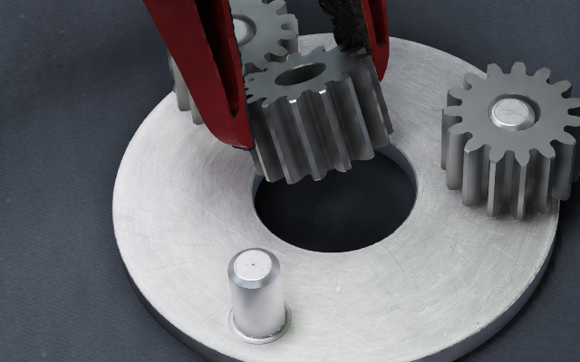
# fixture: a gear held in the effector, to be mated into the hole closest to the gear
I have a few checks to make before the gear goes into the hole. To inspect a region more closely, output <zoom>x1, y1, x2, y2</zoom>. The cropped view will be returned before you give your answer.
<zoom>190, 0, 480, 290</zoom>
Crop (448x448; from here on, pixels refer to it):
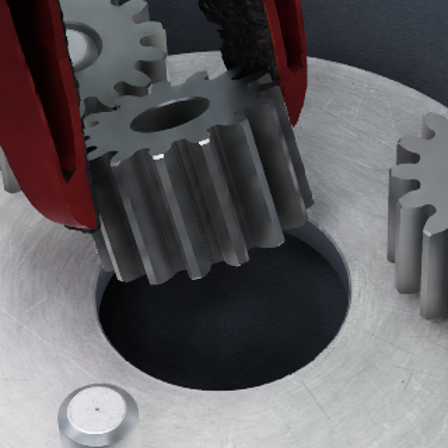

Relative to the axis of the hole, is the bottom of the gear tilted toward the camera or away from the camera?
Toward

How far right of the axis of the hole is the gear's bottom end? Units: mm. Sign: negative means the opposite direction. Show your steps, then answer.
Bottom at [207, 233], hole at [221, 289]
Gap along the axis ≈ 20.5 mm
Pushed straight in, it lands at [212, 302]
Its miss has a component of 10.6 px left
Scale that way ≈ 5.03 px/mm
Offset = 10.6 / 5.03 = 2.1 mm
=> -2.1

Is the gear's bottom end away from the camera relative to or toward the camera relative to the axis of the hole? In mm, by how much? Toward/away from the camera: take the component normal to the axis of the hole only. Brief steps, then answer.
Bottom at [207, 233], hole at [221, 289]
Gap along the axis ≈ 20.5 mm
Pushed straight in, it lands at [212, 302]
Its miss has a component of 12.2 px toward the camera
Scale that way ≈ 3.83 px/mm
Offset = 12.2 / 3.83 = 3.2 mm
=> Toward, 3.2 mm

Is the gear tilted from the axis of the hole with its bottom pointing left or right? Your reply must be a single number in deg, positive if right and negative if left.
13

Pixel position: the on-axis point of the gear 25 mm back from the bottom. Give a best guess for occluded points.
[170, 115]

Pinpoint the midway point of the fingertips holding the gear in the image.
[190, 176]

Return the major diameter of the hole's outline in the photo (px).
254 px

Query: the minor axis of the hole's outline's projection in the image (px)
193 px

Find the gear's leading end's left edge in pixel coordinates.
[102, 262]

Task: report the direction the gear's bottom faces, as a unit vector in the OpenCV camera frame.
[0.29, 0.88, 0.38]

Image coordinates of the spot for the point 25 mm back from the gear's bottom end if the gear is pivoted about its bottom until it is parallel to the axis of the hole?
[202, 142]
